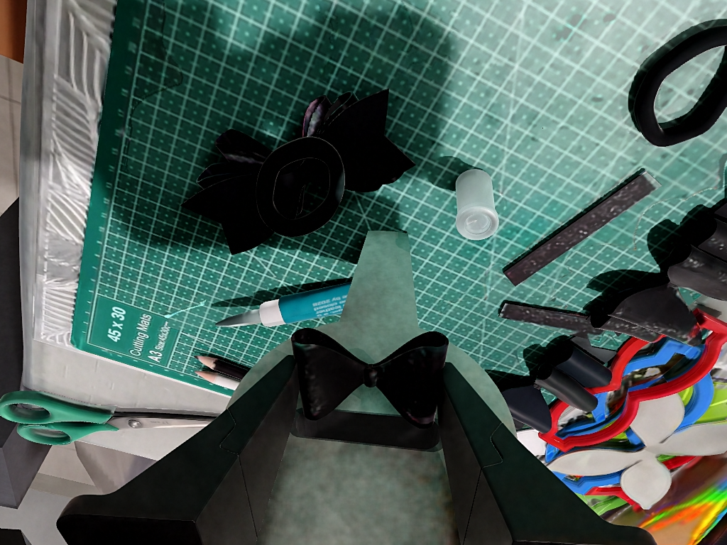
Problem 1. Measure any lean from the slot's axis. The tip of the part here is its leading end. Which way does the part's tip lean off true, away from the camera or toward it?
Toward

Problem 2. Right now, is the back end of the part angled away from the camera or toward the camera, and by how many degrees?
Away from the camera, 12 degrees

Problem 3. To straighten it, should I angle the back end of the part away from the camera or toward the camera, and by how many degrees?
Toward the camera, 12 degrees

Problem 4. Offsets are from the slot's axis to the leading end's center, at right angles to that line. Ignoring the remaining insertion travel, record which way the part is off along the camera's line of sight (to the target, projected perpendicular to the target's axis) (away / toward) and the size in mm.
Away, 3.8 mm
